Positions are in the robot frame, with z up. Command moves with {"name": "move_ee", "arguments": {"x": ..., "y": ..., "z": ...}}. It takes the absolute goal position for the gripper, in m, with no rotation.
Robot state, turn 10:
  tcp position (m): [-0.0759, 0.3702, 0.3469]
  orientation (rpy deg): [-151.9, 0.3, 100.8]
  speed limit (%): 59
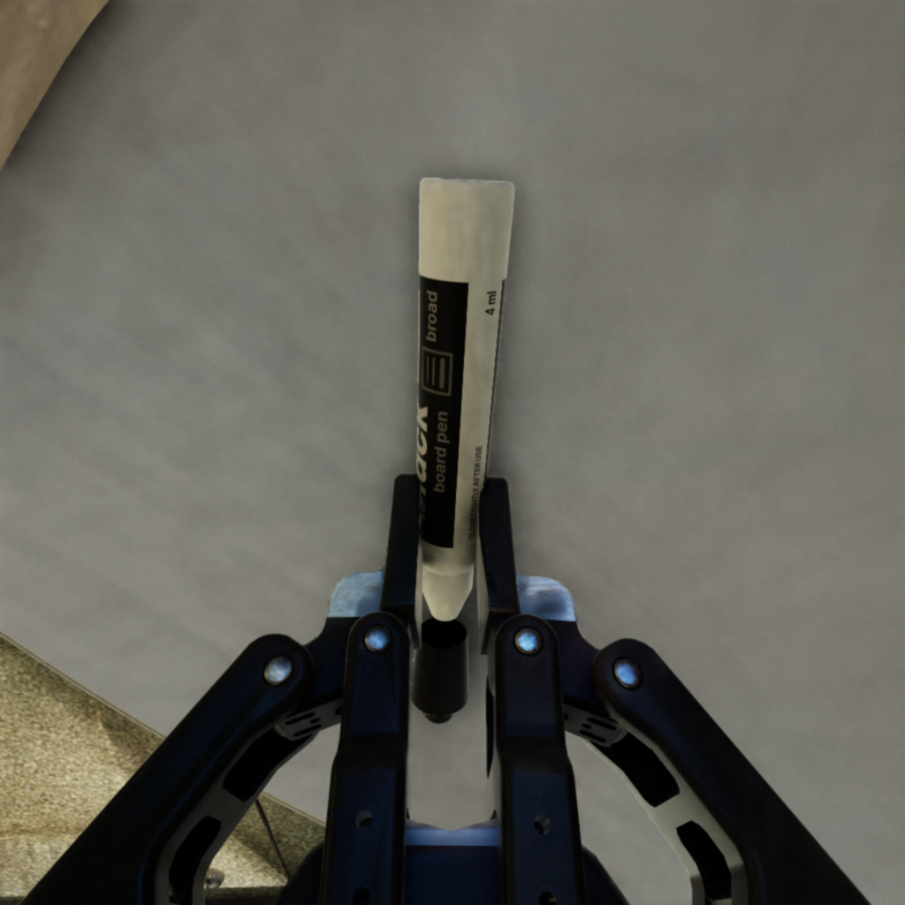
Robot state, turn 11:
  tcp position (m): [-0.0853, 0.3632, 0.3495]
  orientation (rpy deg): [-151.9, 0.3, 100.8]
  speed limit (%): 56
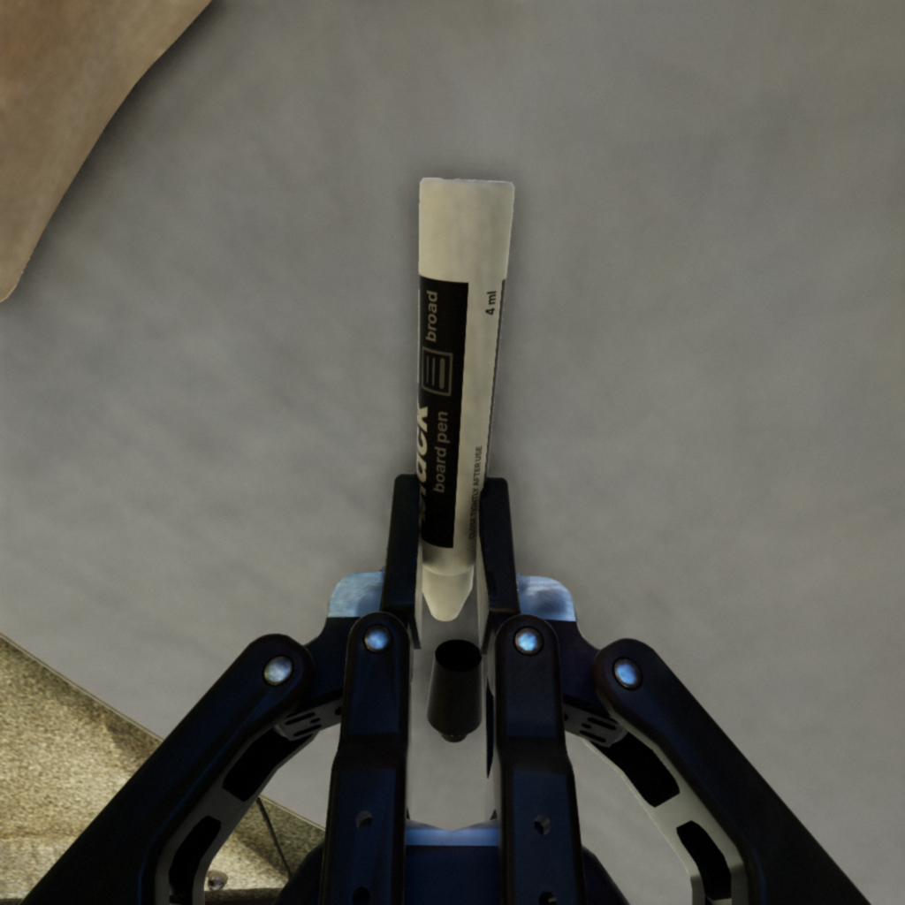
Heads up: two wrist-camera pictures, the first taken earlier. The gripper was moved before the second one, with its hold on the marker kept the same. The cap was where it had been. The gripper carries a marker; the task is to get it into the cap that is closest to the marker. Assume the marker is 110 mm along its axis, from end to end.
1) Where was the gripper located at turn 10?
[-0.0759, 0.3702, 0.3469]

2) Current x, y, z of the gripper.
[-0.0853, 0.3632, 0.3495]
